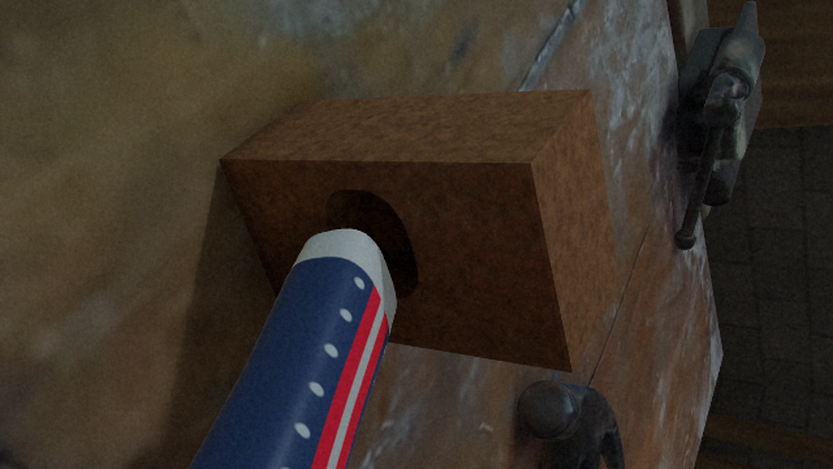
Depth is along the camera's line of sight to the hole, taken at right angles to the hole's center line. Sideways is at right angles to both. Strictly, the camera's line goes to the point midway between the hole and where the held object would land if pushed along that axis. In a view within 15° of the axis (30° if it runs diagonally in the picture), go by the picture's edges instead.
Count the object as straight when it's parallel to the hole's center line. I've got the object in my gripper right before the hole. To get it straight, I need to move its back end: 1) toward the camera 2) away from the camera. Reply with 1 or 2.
2

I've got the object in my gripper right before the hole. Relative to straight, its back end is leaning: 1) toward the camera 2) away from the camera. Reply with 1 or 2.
1

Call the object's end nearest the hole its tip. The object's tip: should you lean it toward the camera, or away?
toward

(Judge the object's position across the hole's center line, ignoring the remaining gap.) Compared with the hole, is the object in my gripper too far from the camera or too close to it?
It's too close to the camera.

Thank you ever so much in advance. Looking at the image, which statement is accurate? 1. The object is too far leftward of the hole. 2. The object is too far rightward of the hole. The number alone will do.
2

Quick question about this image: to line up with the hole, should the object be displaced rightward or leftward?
It should be displaced leftward.

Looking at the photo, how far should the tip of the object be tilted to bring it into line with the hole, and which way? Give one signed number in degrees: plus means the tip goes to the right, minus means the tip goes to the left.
13°
